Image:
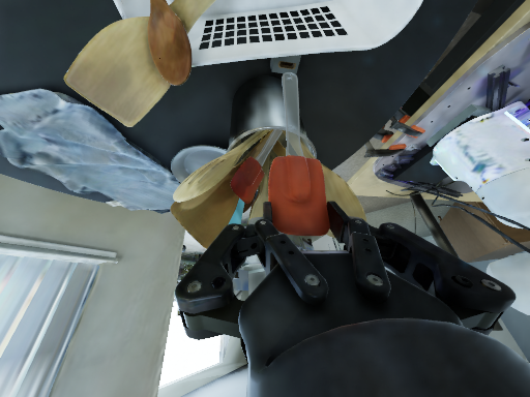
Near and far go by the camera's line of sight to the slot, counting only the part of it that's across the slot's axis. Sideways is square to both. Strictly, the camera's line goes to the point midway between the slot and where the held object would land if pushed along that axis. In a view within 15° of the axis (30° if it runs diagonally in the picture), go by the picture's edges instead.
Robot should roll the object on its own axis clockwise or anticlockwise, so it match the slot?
clockwise
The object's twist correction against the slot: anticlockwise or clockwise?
The twist correction is clockwise.
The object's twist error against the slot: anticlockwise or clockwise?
The twist error is anticlockwise.
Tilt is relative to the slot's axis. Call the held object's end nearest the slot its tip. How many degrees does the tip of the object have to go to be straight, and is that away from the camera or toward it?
2°, away from the camera
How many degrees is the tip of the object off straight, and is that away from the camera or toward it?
2°, toward the camera
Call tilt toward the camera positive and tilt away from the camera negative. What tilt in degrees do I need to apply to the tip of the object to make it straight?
-2°
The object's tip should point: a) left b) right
a
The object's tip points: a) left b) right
b
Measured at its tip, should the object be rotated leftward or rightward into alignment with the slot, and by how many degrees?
Leftward, 7°
